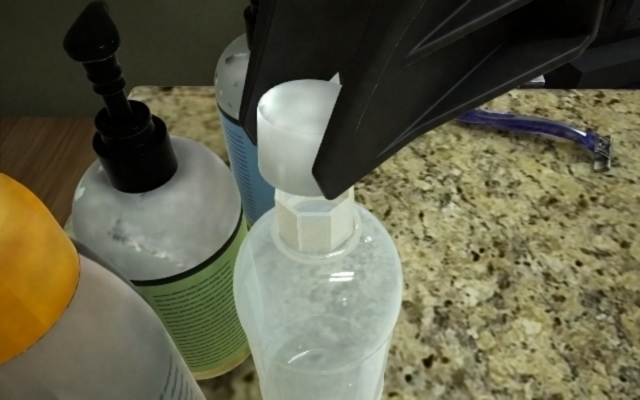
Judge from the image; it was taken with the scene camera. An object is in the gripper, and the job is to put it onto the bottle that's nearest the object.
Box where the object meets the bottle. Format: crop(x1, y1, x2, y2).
crop(200, 40, 400, 240)
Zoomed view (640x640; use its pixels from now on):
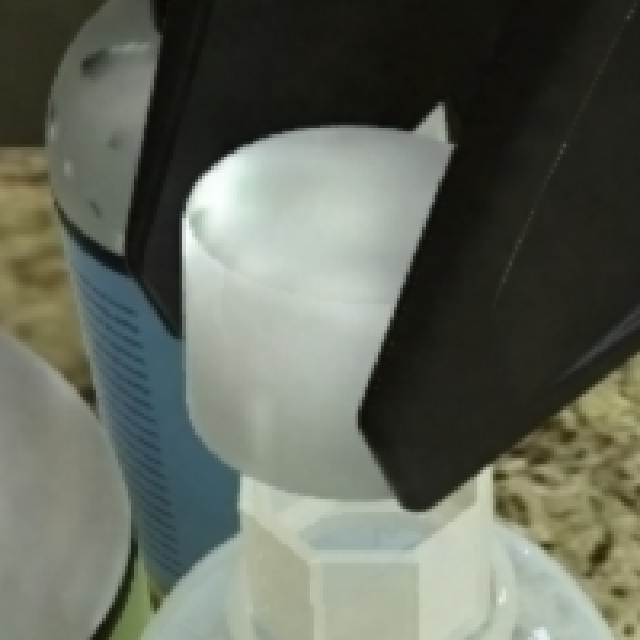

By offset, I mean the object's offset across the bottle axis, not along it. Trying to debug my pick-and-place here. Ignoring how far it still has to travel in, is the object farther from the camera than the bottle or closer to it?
Farther

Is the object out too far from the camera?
Yes

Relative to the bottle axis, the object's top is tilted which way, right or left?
Right

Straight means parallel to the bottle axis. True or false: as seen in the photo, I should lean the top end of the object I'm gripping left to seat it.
True
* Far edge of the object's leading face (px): (348, 308)
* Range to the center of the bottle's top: 13.5 cm
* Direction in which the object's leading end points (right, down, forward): [-0.05, 0.77, 0.64]
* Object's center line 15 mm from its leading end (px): (359, 247)
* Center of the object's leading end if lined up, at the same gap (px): (365, 432)
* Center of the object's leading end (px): (353, 398)
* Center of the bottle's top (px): (367, 468)
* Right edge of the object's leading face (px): (517, 400)
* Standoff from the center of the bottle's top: 4.4 mm

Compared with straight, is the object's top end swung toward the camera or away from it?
The top end is swung away from the camera.
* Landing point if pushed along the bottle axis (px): (354, 433)

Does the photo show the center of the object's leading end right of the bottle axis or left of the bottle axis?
Left
